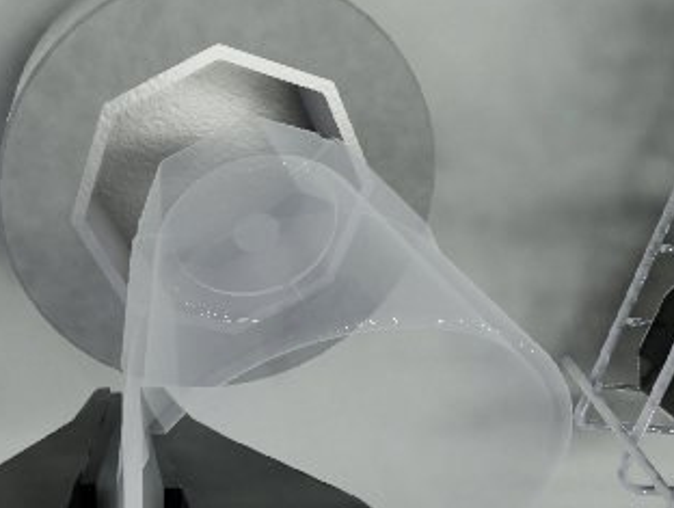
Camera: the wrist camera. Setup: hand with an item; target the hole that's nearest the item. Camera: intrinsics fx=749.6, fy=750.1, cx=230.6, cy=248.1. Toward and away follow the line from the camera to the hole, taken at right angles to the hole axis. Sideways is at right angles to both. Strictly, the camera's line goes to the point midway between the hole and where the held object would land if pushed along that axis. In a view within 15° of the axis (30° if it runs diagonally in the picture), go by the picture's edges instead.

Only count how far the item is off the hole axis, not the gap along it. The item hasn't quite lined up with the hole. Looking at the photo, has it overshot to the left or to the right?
It has overshot to the right.

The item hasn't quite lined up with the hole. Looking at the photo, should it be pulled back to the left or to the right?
It should be pulled back to the left.

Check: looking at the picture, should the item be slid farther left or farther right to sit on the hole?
Farther left

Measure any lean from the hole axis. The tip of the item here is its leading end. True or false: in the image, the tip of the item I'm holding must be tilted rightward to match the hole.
False

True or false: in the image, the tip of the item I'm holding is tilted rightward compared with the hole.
True

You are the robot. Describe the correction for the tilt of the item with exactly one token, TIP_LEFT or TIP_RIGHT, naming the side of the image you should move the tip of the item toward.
TIP_LEFT

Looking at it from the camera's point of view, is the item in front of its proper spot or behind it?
behind

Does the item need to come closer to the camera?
Yes.

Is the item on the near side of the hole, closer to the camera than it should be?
No

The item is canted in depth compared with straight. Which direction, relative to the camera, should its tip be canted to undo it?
Away from the camera

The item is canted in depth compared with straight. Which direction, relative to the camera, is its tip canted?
Toward the camera

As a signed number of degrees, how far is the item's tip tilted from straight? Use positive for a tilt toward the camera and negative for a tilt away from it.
+10°
